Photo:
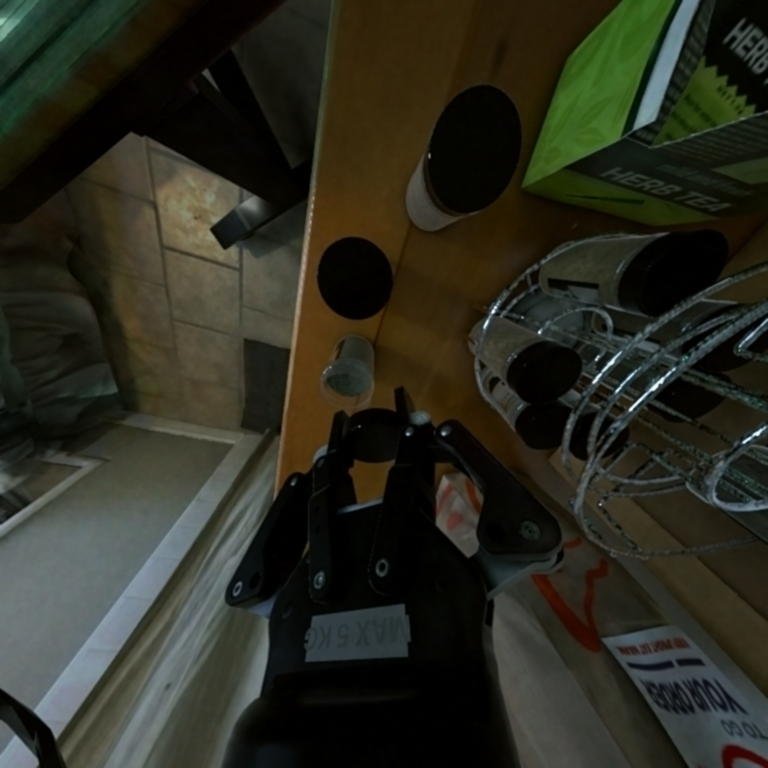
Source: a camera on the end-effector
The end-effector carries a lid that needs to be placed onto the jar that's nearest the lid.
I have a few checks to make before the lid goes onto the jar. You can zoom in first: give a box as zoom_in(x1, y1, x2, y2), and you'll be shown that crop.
zoom_in(270, 310, 460, 500)
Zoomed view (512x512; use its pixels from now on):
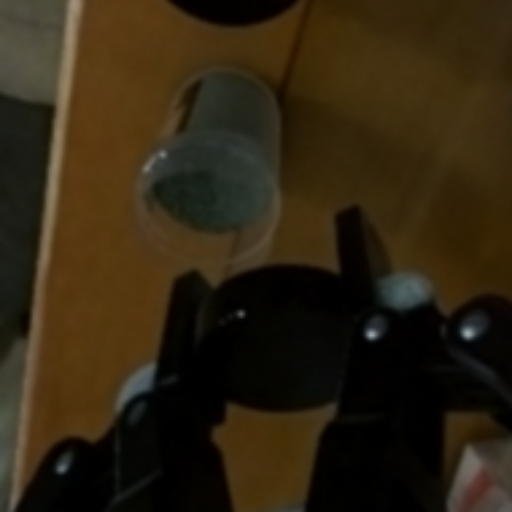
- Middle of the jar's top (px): (207, 208)
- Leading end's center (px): (286, 323)
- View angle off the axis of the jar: 31 deg
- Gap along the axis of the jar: 40 mm
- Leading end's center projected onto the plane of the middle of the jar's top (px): (285, 237)
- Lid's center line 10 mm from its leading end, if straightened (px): (286, 351)
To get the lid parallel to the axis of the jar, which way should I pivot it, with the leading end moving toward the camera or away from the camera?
Away
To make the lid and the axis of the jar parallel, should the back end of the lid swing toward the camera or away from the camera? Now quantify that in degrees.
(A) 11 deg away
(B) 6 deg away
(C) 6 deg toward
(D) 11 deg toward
D
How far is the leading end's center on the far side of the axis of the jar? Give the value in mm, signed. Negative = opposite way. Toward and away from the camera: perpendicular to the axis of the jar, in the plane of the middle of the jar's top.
8
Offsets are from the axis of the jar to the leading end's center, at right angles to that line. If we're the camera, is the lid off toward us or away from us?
away from us
